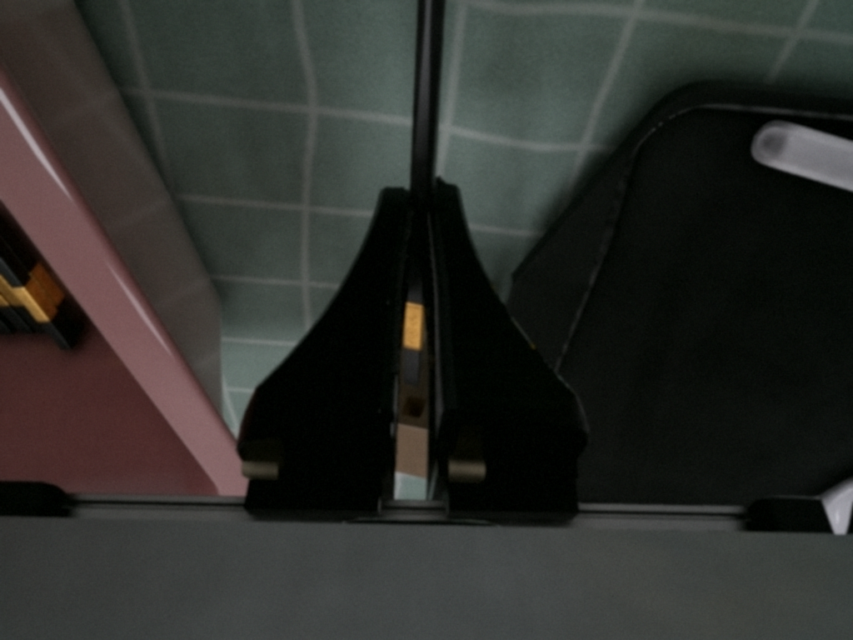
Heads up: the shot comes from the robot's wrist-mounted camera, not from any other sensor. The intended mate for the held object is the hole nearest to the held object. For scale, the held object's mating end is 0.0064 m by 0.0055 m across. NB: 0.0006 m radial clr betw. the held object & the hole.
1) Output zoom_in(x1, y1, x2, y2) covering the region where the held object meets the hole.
zoom_in(330, 310, 480, 460)
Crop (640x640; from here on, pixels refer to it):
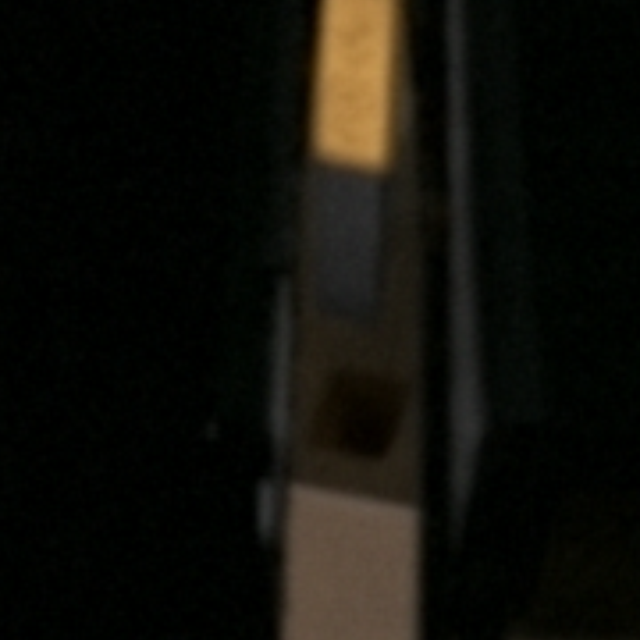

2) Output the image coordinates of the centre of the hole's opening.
[357, 413]

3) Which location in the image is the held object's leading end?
[354, 293]

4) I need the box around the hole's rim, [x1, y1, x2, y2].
[300, 365, 413, 463]

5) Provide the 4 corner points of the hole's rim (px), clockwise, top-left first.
[330, 365], [413, 380], [386, 463], [300, 446]

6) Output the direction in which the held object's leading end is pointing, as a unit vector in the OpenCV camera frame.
[-0.05, 0.70, 0.71]

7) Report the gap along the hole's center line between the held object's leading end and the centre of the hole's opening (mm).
8.0 mm

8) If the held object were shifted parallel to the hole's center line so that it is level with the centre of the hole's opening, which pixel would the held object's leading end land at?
[364, 356]

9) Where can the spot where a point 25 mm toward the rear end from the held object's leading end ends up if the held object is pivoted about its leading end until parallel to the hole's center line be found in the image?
[319, 68]

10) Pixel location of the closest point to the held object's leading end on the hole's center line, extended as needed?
[347, 350]

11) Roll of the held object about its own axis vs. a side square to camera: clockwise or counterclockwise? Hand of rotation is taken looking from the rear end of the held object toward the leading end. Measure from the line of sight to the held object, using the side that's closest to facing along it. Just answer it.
clockwise

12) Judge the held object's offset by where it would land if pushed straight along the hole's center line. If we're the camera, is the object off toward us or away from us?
away from us

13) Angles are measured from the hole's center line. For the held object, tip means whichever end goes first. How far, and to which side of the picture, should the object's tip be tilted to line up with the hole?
7° to the right

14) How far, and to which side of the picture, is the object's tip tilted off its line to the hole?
7° to the left

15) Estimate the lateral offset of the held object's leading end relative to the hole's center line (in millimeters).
5.2 mm
